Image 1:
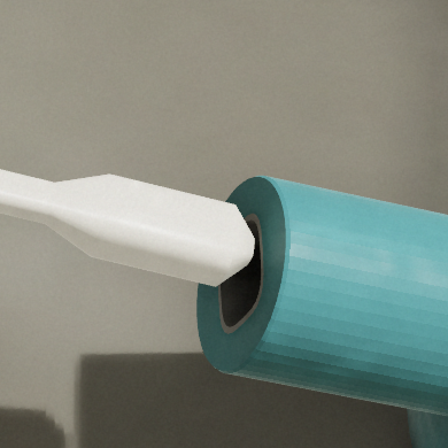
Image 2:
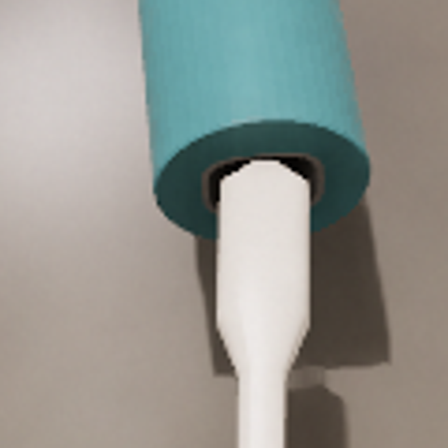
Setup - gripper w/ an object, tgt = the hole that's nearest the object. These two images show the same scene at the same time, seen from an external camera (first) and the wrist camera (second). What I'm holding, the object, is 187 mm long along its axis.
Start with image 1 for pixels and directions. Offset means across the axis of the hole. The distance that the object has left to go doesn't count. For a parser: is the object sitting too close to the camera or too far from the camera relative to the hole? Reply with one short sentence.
It is too close to the camera.
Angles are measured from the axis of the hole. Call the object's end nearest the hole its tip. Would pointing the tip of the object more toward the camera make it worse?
Yes
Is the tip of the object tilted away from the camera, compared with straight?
No
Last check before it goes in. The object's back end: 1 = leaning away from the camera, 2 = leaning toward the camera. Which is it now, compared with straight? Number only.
1
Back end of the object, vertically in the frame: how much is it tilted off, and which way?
2°, up
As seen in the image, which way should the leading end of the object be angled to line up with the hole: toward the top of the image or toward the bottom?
top
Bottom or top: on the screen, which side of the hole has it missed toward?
top
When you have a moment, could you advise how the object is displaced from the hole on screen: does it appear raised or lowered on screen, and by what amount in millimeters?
Raised, 3.6 mm
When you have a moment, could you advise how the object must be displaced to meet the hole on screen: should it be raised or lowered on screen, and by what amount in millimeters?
Lowered, 3.6 mm
